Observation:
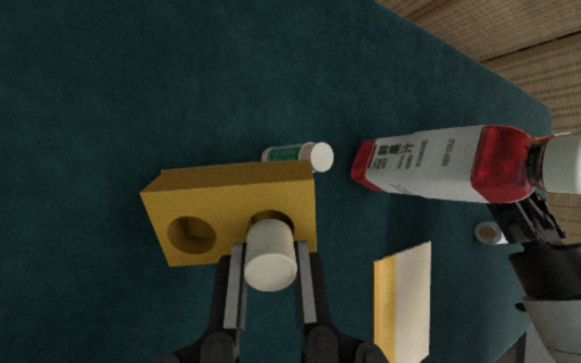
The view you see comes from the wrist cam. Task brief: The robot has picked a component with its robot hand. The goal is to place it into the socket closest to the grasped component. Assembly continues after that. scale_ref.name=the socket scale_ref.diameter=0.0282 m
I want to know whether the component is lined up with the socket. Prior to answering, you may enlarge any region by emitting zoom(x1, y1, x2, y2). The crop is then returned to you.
zoom(210, 180, 330, 300)
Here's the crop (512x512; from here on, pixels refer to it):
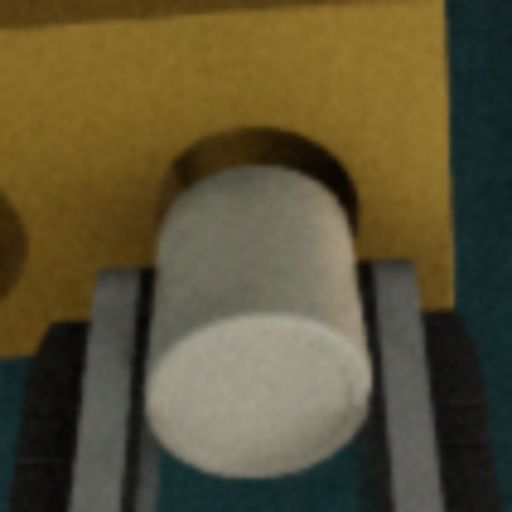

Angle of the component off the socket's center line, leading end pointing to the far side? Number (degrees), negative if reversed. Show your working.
Leading end at (255, 242)
20 mm back along its center line: (258, 361)
If it were straight, that would be at (246, 357)
The difference has a component of 2.7 px to the far side
At about 6.59 px/mm, that's 2.7 / 6.59 = 0.4 mm
Its back end leans asin(0.4 / 20) = 1° that way, so its leading end points to the near side
=> -1

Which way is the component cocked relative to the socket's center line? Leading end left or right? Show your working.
Leading end at (255, 242)
20 mm back along its center line: (258, 361)
If it were straight, that would be at (246, 357)
The difference has a component of 12.3 px right
At about 8.78 px/mm, that's 12.3 / 8.78 = 1.4 mm
Its back end leans asin(1.4 / 20) = 4° that way, so its leading end points left
=> Left
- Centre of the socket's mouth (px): (257, 214)
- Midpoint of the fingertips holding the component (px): (258, 344)
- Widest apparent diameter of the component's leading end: 192 px
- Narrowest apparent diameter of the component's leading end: 149 px
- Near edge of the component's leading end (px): (261, 164)
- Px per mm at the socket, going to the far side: 5.9
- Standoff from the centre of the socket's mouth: 6.2 mm
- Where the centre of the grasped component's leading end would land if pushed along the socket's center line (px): (257, 213)
